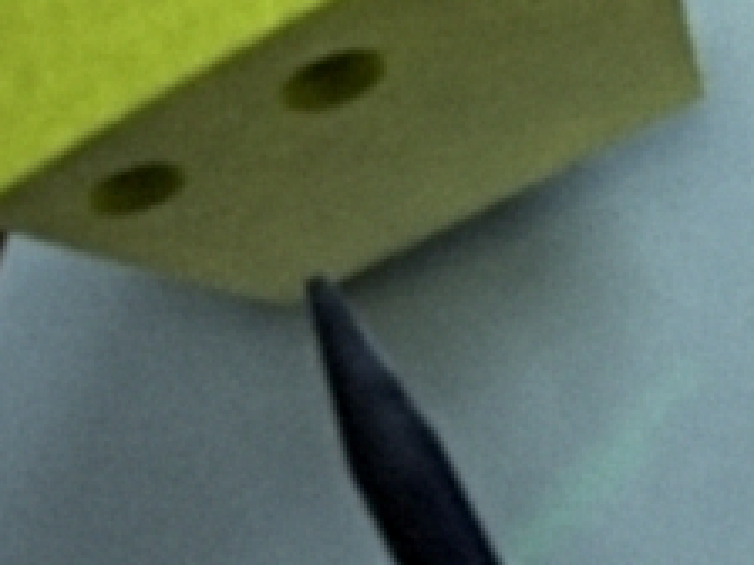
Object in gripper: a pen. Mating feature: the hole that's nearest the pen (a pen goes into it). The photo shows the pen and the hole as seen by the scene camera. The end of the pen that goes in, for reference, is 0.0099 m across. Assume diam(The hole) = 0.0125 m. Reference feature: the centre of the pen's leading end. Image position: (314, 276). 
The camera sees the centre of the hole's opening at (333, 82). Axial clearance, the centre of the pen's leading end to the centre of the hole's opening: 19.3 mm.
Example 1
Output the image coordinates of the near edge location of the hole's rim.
(326, 55)
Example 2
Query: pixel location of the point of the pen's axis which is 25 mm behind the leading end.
(419, 508)
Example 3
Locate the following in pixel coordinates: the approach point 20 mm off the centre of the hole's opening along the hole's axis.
(400, 252)
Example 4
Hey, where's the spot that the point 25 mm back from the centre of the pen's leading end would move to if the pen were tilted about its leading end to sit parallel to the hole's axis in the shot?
(413, 515)
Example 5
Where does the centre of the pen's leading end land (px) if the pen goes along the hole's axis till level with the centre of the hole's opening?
(253, 108)
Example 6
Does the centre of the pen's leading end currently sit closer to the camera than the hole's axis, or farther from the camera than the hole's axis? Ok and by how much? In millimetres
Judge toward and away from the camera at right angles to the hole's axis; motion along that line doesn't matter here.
Closer, 0.8 mm
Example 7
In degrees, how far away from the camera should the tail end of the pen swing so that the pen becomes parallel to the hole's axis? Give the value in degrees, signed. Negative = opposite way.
-14
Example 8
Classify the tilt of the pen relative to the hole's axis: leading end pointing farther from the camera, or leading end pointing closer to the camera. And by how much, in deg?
Closer, 14°
